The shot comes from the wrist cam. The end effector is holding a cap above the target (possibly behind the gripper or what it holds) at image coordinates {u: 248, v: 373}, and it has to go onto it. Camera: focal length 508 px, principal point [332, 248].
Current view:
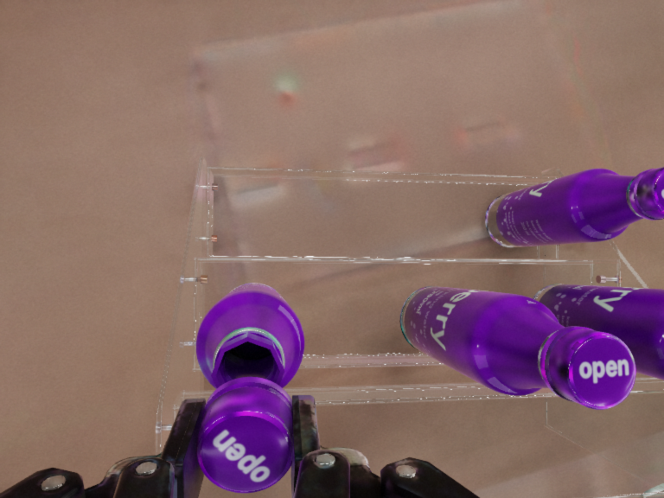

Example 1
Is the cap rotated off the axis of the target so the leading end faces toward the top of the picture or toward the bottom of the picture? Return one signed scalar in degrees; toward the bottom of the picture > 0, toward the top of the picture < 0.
-16.6
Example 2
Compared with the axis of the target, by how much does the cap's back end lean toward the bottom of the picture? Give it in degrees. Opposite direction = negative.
16.6
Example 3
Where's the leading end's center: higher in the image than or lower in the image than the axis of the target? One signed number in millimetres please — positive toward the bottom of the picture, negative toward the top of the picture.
12
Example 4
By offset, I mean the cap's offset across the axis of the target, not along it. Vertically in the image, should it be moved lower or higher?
Higher
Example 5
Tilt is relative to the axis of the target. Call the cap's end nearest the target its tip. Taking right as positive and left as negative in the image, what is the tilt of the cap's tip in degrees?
3.1°
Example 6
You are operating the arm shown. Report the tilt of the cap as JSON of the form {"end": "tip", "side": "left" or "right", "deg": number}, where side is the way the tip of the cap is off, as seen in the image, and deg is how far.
{"end": "tip", "side": "right", "deg": 3.1}
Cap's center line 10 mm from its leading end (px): [247, 438]
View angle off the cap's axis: 33.1°
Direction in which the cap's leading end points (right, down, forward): [-0.08, -0.25, 0.96]
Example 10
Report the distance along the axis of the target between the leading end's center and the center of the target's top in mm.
Unclear from nearly end-on: about 5 to 24 mm. A look from the side would help.
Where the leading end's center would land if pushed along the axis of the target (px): [250, 410]
